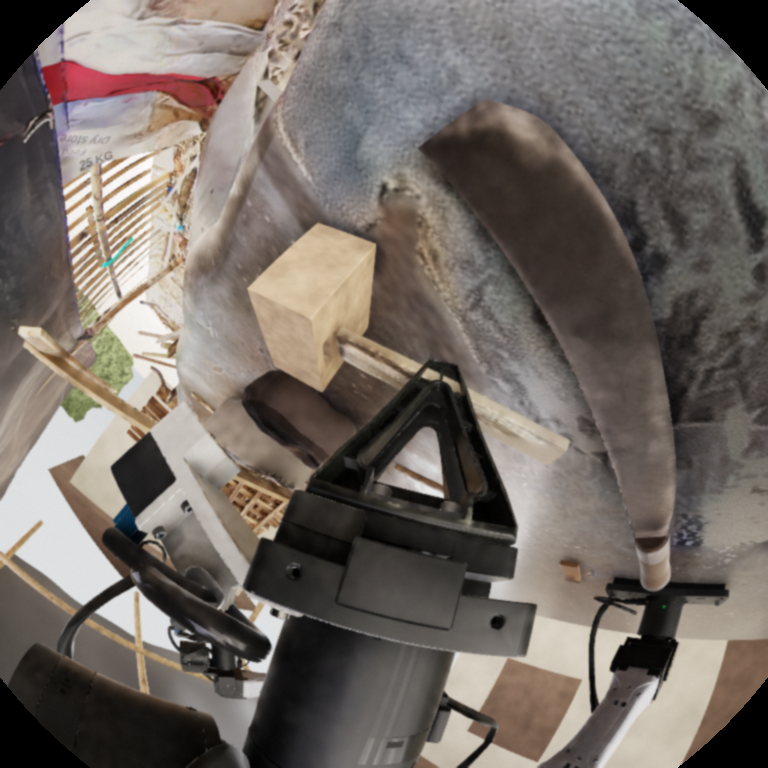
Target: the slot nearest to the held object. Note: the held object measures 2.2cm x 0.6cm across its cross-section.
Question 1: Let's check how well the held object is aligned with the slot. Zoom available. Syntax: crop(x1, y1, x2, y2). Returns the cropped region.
crop(300, 270, 450, 420)
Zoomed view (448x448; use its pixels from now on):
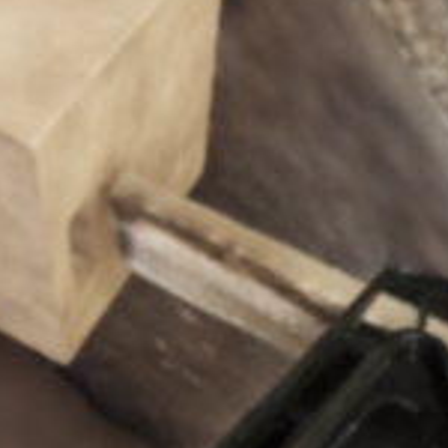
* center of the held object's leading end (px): (124, 222)
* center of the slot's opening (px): (82, 248)
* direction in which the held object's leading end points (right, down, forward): [-0.86, -0.44, 0.25]
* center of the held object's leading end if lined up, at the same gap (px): (104, 259)
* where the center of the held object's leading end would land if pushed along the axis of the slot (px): (102, 210)
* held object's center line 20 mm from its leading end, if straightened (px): (234, 277)
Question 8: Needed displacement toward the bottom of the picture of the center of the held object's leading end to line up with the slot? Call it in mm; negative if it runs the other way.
+6.8
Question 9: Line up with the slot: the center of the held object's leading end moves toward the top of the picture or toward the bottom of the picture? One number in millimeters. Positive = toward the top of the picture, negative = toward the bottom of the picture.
-6.8
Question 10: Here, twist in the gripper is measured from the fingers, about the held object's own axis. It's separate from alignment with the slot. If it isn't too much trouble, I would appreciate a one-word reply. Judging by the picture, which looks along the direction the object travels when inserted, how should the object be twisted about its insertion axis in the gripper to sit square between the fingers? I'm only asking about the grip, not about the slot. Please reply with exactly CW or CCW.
CW
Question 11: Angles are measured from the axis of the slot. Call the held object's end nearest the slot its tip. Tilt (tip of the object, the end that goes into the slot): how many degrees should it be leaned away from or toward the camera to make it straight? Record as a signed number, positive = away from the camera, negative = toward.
-7°
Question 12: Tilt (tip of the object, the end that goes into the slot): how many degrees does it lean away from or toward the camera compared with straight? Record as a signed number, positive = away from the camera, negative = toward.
7°
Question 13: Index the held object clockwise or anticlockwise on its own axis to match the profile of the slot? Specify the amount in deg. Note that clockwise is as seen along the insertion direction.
1 deg clockwise
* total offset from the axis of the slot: 6.8 mm
